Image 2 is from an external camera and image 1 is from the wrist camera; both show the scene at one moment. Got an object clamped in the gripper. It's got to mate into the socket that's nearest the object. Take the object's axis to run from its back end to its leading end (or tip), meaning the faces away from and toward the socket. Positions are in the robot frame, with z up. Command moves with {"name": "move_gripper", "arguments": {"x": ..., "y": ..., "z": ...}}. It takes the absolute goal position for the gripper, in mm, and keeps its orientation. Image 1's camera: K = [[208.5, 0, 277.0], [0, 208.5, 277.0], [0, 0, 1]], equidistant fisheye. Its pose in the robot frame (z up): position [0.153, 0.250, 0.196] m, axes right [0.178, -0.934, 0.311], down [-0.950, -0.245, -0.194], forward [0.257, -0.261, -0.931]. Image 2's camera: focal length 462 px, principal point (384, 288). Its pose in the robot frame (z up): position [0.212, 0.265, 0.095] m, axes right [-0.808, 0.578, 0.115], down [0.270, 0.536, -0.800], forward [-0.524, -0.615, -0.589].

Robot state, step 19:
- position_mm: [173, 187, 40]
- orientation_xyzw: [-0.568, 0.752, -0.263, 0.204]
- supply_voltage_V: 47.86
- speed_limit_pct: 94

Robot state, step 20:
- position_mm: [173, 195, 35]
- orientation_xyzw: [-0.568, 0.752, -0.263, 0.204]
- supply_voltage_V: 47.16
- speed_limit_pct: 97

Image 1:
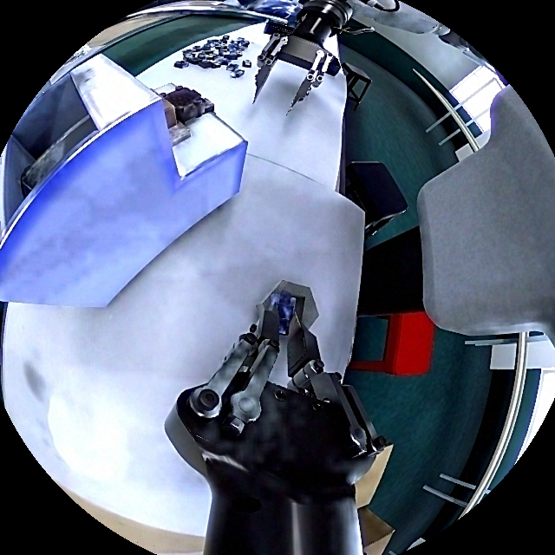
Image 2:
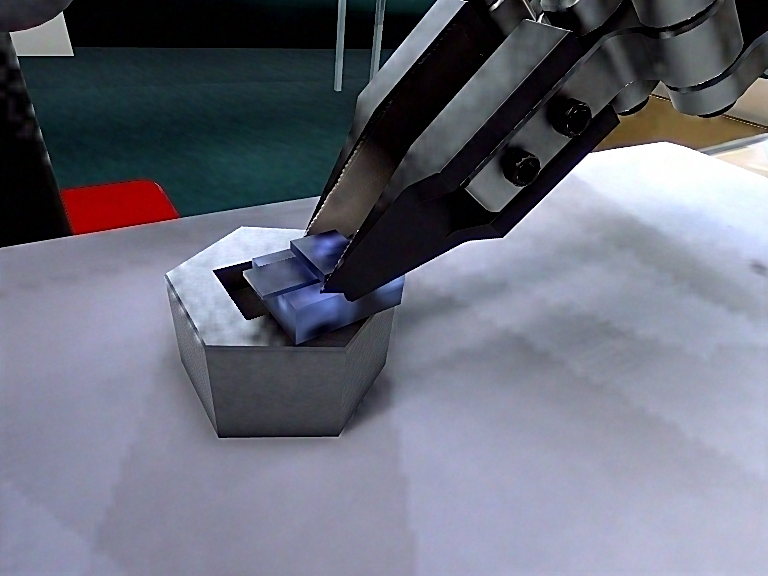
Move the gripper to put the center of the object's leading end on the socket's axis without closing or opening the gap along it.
{"name": "move_gripper", "arguments": {"x": 178, "y": 183, "z": 35}}
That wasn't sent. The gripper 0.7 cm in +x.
{"name": "move_gripper", "arguments": {"x": 180, "y": 195, "z": 35}}
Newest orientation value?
[-0.568, 0.752, -0.263, 0.204]
